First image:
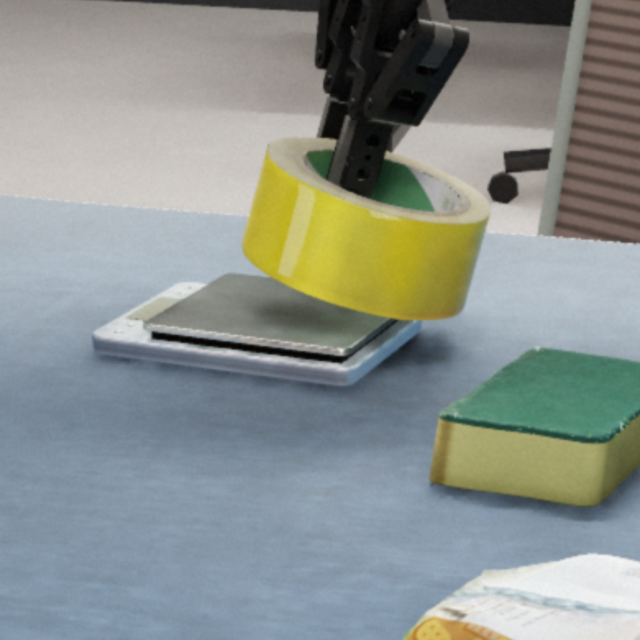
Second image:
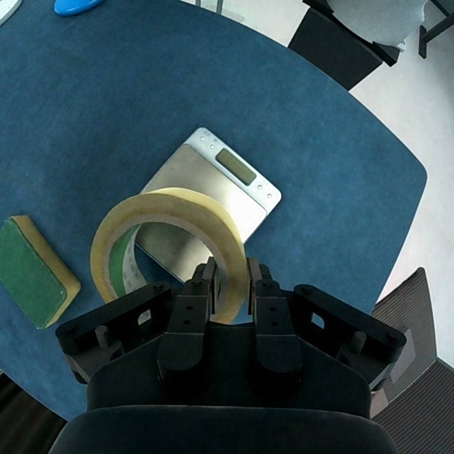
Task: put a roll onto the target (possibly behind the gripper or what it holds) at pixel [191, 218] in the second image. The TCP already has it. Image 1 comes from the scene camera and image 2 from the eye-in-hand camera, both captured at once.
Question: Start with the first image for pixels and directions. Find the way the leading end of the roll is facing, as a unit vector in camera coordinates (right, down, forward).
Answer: [-0.27, 0.93, 0.26]
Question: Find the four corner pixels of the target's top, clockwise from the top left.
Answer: [138, 323], [226, 271], [421, 294], [348, 350]
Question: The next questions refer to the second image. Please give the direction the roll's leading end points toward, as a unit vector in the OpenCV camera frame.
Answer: [0.02, -0.23, 0.97]
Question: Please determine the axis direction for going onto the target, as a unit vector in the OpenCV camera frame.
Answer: [-0.11, -0.02, 0.99]
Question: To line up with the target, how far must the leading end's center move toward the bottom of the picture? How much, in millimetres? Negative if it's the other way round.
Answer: -29.2
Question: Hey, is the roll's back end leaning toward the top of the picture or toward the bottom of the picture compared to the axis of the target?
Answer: down
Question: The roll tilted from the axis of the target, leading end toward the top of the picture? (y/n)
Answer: yes
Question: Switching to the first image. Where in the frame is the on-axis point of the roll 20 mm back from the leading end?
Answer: [366, 233]
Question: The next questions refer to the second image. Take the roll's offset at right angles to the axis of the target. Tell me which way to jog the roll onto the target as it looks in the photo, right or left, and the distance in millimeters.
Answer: Right, 10.9 millimeters
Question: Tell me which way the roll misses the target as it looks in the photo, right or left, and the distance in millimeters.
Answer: Left, 10.9 millimeters
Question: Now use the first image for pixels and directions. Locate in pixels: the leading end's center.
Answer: [354, 274]
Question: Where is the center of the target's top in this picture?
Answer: [284, 308]
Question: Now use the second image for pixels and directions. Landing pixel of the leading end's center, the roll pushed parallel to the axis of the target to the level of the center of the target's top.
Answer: [178, 252]
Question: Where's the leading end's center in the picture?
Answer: [177, 254]
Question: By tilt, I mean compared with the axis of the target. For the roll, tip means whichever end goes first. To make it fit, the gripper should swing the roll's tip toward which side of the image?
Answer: Left
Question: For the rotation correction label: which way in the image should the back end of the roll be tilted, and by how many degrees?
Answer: Right, 7°
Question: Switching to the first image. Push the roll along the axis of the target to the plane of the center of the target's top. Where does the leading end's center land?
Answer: [352, 310]
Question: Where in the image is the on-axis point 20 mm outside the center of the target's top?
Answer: [285, 265]
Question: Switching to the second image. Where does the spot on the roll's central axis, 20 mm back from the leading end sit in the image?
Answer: [170, 264]
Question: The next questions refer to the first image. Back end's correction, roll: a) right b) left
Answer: b
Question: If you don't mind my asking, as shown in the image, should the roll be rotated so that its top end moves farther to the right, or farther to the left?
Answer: Its top end should move 14° farther to the left.
